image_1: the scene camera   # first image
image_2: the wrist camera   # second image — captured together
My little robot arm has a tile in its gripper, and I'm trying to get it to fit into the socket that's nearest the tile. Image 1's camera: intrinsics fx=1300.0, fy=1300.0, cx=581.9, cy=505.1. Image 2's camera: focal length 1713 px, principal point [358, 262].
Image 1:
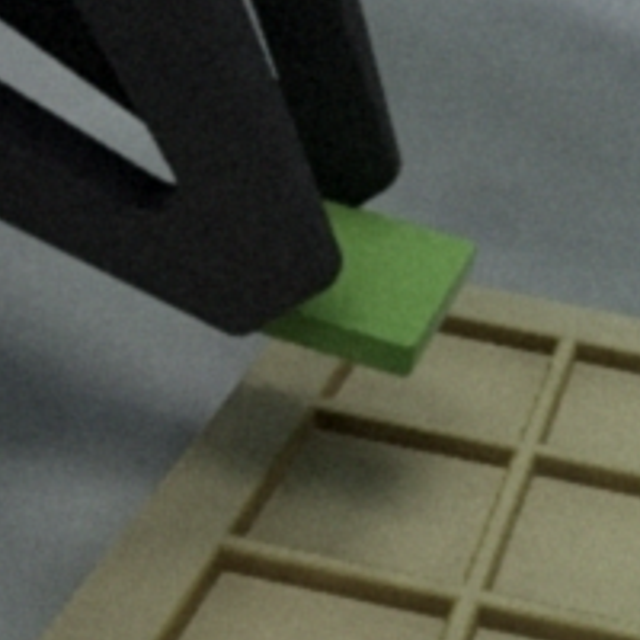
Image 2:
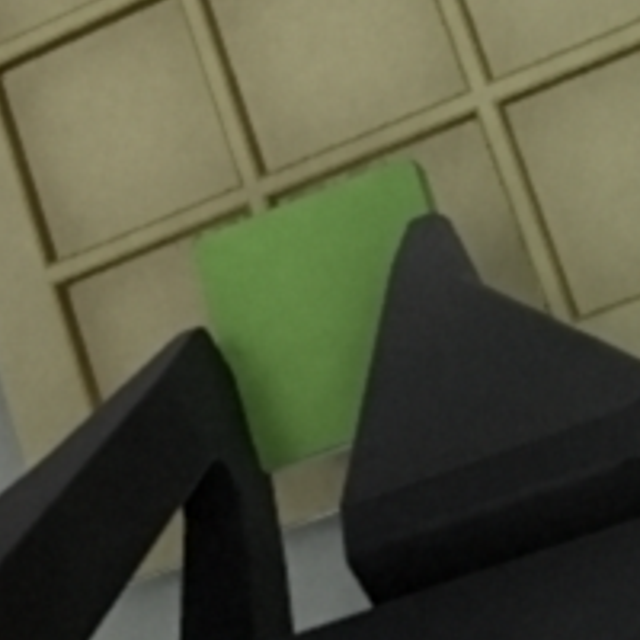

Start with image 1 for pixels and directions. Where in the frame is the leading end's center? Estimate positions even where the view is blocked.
[331, 288]
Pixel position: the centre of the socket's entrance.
[382, 488]
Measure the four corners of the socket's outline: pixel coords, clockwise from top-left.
[314, 406], [515, 449], [461, 583], [231, 532]
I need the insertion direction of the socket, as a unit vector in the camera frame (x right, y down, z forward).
[-0.13, 0.79, 0.60]
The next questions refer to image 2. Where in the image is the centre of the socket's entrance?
[405, 260]
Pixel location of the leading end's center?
[345, 319]
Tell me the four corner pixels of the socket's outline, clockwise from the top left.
[266, 197], [474, 111], [552, 326], [336, 406]
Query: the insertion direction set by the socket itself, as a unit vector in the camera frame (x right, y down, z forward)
[0.31, 0.06, 0.95]
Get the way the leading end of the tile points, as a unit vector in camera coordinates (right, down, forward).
[0.33, 0.15, 0.93]
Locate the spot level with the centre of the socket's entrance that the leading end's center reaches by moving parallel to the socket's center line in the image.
[410, 324]
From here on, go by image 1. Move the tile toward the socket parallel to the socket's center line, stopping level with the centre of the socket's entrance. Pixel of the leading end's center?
[328, 466]
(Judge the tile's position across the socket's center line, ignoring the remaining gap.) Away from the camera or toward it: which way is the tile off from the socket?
away
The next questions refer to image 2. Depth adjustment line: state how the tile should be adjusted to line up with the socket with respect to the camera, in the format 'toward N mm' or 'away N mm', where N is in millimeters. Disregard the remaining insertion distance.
away 1.7 mm
